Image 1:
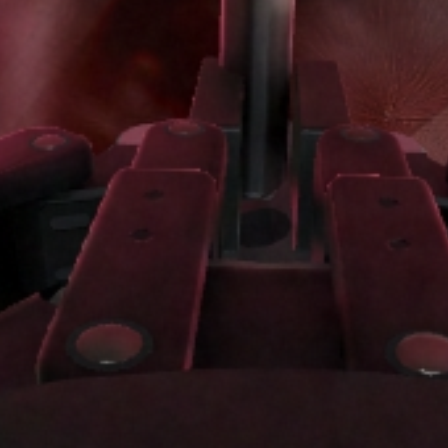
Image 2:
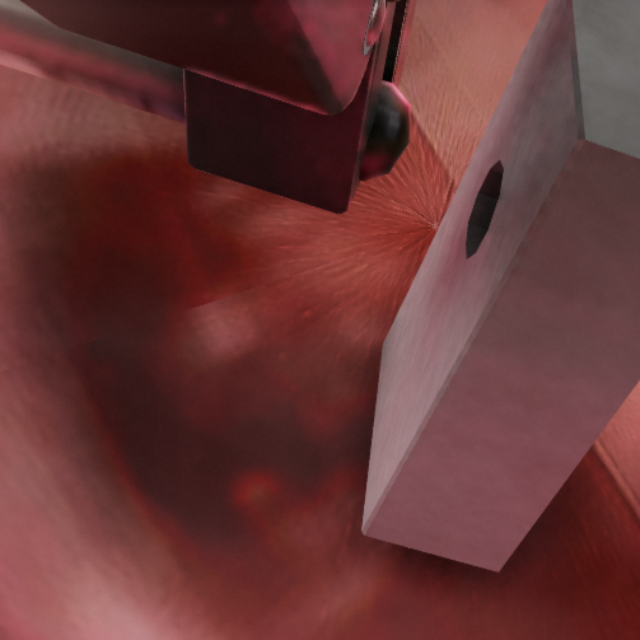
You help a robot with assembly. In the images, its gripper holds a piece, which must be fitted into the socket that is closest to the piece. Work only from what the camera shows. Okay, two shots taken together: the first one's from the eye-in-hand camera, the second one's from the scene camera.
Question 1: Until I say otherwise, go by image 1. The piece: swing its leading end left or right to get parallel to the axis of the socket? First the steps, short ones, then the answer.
Leading end at x=251, y=197
30 mm back along its center line: x=256, y=49
If it were straight, that would be at x=233, y=60
The difference has a component of 24.7 px right
At about 5.55 px/mm, that's 24.7 / 5.55 = 4.5 mm
Its rear end leans asin(4.5 / 30) = 9° that way, so its leading end points left
Final answer: right
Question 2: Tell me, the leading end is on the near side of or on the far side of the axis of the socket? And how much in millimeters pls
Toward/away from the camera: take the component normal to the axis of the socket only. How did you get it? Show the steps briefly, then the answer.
Image 1: leading end at x=251, y=197, socket at x=258, y=226
Image 2: leading end at x=409, y=142, socket at x=483, y=209
Let g be the gap along the axis, d the offset away from image 1's camera, and s the offset to the right in image 1
s ≈ -0.6 mm
In image 1 it looks 5.8 mm out along the axis: 0.8 g + 0.61 d = 5.8
In image 2 it looks -5.2 mm across the axis (down is positive): 0.7 d - 0.71 s = -5.2
Solving: g = 13.4 mm, d = -8.0 mm
Final answer: 8.0 mm to the near side
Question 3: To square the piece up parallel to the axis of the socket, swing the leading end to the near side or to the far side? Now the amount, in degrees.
9° to the far side
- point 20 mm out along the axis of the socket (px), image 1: x=248, y=147
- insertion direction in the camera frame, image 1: [0.10, 0.84, 0.54]
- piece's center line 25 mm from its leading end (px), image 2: x=226, y=84
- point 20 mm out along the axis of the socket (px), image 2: x=344, y=164
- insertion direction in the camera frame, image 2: [0.94, 0.28, 0.16]
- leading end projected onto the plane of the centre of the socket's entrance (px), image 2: x=505, y=175
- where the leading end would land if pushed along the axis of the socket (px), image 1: x=258, y=250
